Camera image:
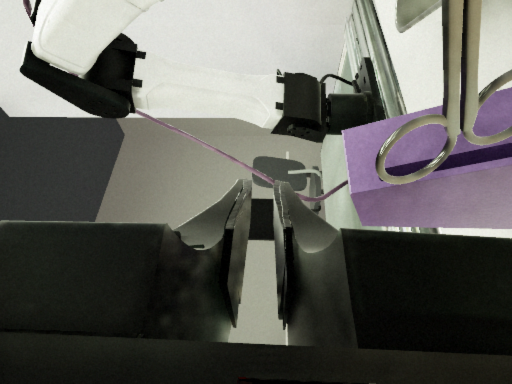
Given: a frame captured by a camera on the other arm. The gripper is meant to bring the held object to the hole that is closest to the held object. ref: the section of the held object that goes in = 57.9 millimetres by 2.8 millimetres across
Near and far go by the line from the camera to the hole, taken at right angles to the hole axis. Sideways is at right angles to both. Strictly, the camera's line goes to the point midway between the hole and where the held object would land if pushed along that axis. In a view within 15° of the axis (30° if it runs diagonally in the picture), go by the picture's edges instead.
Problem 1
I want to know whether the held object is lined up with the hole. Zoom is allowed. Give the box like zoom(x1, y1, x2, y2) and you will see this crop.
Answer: zoom(222, 0, 512, 290)
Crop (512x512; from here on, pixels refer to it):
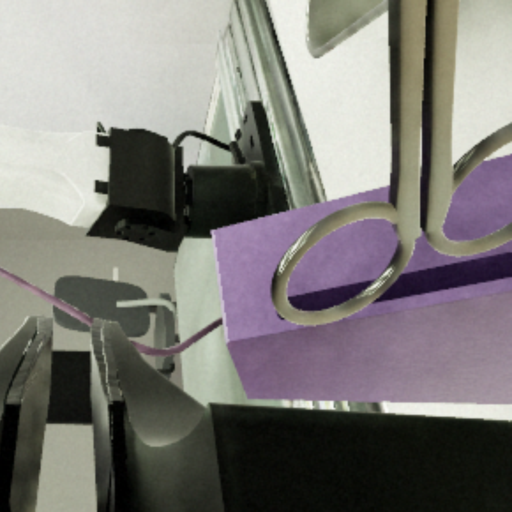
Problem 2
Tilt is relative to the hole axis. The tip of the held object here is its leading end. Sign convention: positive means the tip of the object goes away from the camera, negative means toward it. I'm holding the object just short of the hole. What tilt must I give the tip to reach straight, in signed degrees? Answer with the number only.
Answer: 2
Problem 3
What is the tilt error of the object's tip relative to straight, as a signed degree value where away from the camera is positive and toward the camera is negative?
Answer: -2°
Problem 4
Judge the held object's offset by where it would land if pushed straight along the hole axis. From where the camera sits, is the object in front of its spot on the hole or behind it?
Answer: in front
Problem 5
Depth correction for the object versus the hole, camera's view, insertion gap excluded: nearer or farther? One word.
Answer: farther
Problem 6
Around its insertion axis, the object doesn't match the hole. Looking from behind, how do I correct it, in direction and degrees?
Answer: Clockwise by 18°
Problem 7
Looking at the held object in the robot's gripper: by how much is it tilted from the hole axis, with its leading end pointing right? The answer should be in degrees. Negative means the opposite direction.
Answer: 3
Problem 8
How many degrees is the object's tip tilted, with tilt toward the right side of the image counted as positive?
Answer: 3°
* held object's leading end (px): (419, 279)
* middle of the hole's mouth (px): (421, 281)
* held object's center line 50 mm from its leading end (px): (421, 67)
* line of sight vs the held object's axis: 37 degrees
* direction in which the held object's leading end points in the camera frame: [0.45, 0.53, 0.72]
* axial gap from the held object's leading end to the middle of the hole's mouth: 8.7 mm
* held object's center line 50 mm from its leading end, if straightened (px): (443, 73)
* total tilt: 4 degrees
